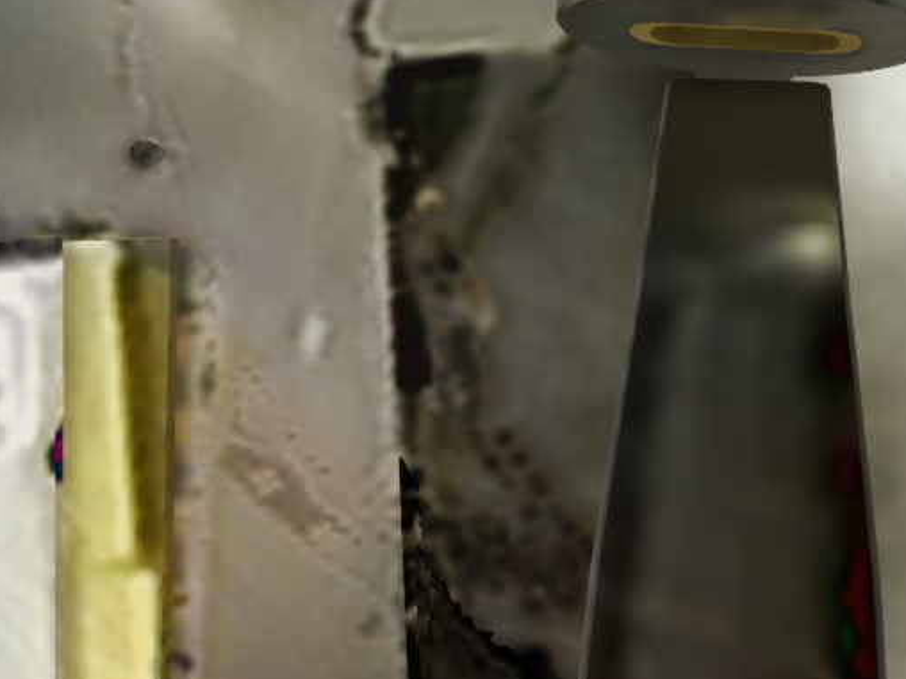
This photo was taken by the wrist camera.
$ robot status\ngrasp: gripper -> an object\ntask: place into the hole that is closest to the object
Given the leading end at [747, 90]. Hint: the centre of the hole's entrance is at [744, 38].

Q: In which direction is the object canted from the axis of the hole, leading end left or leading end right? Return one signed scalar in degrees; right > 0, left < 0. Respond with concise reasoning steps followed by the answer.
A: Leading end at [747, 90]
50 mm back along its center line: [739, 392]
If it were straight, that would be at [729, 389]
The difference has a component of 9.9 px right
At about 6.27 px/mm, that's 9.9 / 6.27 = 1.6 mm
Its rear end leans asin(1.6 / 50) = 2° that way, so its leading end points left
=> -2
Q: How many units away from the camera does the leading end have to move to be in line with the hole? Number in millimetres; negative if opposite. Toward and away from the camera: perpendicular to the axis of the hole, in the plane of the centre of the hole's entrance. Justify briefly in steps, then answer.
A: Leading end at [747, 90], hole at [744, 38]
Gap along the axis ≈ 7.9 mm
Pushed straight in, it lands at [750, 44]
Its miss has a component of 5.7 px farther from the camera
Scale that way ≈ 1.39 px/mm
Offset = 5.7 / 1.39 = 4.1 mm
=> -4.1
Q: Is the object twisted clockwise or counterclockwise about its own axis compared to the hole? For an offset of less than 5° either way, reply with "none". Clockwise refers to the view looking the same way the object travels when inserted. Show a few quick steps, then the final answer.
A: Across its leading end, its midline runs from [665, 87] to [830, 92]
Matched to the hole, that would run from [665, 87] to [830, 92]
So it's rolled about 0°
=> none
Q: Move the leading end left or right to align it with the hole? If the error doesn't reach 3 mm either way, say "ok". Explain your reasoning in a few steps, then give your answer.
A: Leading end at [747, 90], hole at [744, 38]
Gap along the axis ≈ 7.9 mm
Pushed straight in, it lands at [750, 44]
Its miss has a component of 6.0 px right
Scale that way ≈ 5.93 px/mm
Offset = 6.0 / 5.93 = 1.0 mm
=> ok
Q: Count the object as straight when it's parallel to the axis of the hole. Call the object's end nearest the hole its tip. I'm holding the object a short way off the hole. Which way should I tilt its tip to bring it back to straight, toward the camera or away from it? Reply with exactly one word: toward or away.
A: toward
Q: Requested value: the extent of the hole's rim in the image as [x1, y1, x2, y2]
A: [649, 25, 841, 51]
